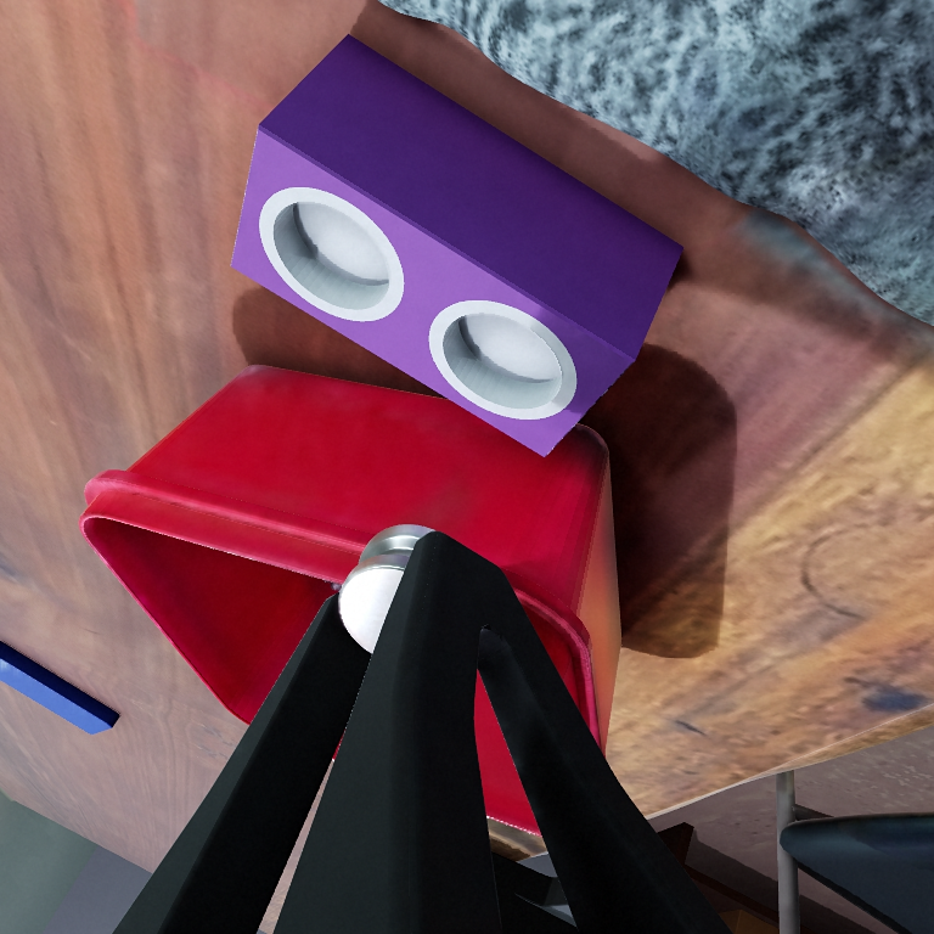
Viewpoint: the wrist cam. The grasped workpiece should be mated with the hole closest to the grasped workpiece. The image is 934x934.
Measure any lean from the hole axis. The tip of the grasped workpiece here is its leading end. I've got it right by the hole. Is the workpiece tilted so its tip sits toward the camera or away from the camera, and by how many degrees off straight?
Tip away from the camera, 25.5°

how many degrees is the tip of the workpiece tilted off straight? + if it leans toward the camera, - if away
-25.5°

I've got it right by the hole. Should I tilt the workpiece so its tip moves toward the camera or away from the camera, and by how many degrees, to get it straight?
Tip toward the camera, 25.5°

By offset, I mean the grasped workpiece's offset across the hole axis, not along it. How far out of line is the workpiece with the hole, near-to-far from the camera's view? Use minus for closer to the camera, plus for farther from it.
+6.0 mm

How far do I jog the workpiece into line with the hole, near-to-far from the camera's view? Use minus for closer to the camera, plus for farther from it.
-6.0 mm

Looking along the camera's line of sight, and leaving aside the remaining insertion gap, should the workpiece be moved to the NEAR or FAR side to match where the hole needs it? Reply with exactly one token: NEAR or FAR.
NEAR

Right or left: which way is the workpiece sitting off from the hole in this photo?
right
